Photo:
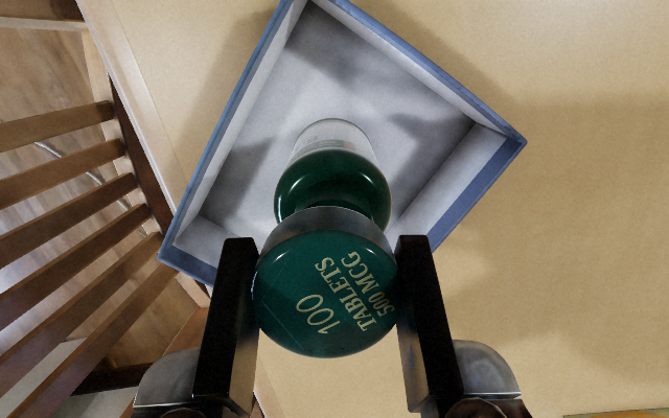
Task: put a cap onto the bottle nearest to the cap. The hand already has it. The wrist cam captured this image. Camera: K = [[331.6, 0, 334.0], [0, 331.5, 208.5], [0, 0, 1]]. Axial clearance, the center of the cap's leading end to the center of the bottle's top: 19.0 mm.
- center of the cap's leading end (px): (327, 265)
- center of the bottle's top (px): (333, 239)
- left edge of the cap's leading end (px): (261, 265)
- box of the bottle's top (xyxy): [289, 199, 376, 275]
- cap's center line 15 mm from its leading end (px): (326, 297)
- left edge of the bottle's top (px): (289, 238)
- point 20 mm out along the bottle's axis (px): (333, 272)
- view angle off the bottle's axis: 30.1 degrees
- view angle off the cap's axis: 32.7 degrees
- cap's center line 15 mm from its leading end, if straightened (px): (326, 298)
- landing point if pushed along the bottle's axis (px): (327, 234)
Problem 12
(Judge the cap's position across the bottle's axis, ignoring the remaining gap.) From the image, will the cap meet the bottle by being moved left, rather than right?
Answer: No
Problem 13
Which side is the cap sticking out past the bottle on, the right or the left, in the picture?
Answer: left
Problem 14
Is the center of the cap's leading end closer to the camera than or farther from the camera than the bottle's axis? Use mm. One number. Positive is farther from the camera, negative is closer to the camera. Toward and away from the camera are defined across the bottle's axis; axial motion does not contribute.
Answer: -2
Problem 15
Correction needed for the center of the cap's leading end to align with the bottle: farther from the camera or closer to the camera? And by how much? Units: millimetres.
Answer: farther, 2 mm
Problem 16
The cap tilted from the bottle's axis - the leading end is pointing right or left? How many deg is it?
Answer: left, 0.7 degrees
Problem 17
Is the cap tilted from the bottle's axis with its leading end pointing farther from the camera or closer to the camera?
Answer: farther
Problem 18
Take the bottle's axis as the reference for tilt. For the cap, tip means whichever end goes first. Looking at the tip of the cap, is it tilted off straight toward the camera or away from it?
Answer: Away
